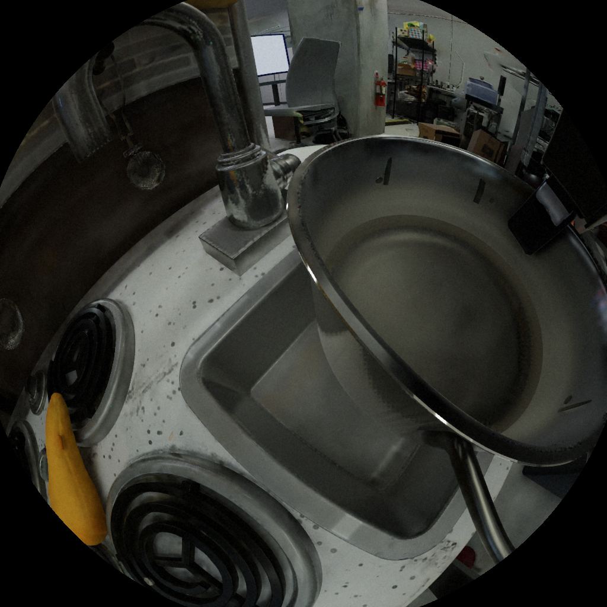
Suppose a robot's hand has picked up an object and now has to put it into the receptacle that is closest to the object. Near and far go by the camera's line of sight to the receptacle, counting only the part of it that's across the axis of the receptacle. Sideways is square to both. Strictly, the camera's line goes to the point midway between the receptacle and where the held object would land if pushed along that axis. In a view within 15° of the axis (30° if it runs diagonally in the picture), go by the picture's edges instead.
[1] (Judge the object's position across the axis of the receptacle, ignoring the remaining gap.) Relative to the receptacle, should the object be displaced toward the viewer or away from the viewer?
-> Away from the viewer
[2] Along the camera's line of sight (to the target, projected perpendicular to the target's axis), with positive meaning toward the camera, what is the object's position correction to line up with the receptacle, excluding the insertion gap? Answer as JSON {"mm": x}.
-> {"mm": -14}
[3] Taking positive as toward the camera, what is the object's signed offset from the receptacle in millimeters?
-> +14 mm
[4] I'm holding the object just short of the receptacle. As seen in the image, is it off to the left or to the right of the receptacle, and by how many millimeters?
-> To the right, 16 mm
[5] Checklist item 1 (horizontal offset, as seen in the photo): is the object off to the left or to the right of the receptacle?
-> Right
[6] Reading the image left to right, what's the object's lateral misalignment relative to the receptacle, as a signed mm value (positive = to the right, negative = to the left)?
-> +16 mm
